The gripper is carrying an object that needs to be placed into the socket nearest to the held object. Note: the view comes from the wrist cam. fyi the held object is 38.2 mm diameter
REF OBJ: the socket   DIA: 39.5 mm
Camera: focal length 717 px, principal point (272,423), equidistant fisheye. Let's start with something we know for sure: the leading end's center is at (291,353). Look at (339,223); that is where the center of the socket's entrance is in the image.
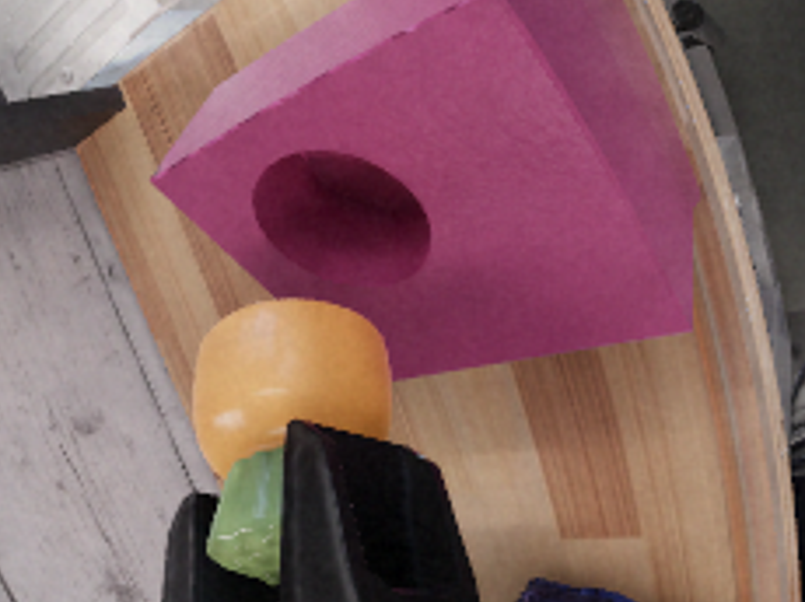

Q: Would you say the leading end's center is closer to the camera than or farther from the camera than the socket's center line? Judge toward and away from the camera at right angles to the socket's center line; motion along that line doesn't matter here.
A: farther
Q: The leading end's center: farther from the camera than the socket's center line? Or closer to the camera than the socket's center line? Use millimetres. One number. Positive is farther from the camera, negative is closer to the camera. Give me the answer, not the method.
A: 9.2
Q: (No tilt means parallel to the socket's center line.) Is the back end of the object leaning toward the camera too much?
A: Yes
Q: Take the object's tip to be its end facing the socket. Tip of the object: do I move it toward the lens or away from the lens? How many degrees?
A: Toward the lens, 5°
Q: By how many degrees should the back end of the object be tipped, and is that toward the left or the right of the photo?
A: 21°, toward the left.
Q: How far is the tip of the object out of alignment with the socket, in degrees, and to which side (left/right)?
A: 21 degrees, left
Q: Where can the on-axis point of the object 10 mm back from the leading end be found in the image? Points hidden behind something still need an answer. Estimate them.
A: (292,397)
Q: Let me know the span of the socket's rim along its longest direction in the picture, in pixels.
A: 187
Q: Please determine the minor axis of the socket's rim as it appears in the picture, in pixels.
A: 124
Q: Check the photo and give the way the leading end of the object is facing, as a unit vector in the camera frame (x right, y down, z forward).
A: [-0.01, -0.89, 0.46]
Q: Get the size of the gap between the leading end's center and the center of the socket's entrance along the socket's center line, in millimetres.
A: 28.4
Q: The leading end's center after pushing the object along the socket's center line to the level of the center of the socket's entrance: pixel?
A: (335,252)
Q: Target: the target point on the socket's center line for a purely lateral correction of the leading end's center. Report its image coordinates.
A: (293,327)
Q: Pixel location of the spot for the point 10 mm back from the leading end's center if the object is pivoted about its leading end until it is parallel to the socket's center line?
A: (273,395)
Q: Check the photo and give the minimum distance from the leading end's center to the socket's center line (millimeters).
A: 9.3
